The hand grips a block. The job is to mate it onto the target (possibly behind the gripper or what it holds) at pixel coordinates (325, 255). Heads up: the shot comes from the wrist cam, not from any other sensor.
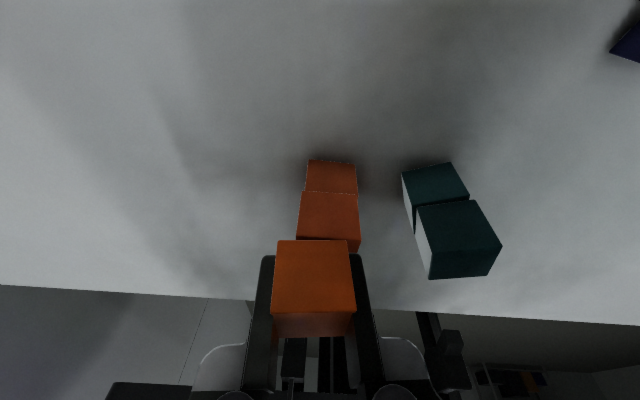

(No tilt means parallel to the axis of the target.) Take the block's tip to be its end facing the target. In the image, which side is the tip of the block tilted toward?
Left
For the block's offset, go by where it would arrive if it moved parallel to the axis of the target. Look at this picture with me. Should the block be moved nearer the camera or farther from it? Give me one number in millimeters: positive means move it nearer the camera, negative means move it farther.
-2.4 mm
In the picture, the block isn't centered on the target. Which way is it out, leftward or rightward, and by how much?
Leftward, 6.0 mm
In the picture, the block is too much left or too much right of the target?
Too much left
